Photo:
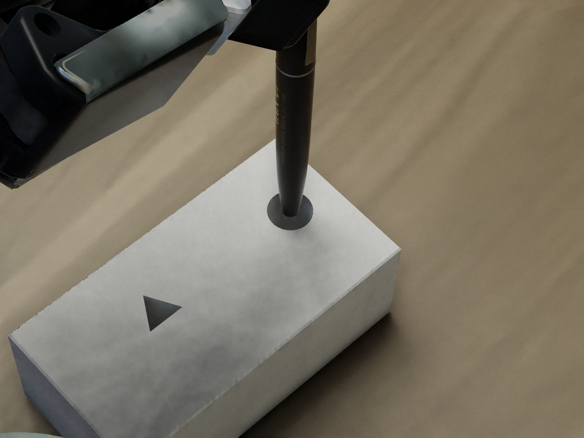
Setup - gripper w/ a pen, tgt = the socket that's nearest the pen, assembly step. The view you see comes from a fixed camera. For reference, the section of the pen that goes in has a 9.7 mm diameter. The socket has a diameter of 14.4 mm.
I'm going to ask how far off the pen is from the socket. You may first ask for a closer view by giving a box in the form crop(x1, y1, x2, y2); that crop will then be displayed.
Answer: crop(220, 150, 340, 270)
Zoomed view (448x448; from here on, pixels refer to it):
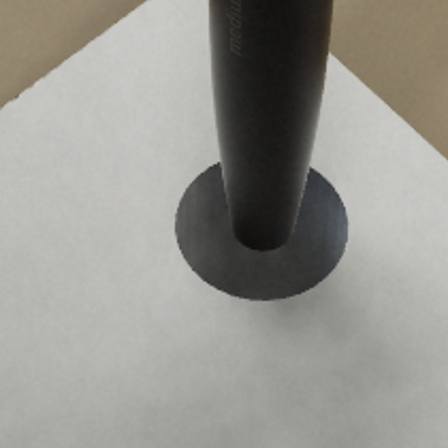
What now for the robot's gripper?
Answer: It's lined up and straight, so push it straight in.
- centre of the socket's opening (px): (261,226)
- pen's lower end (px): (263,224)
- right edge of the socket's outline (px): (348,231)
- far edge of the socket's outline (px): (266,153)
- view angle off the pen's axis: 33 deg
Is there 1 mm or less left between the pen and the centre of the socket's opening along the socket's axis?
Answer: yes
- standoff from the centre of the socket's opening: 0.3 mm
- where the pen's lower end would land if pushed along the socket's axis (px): (262,226)
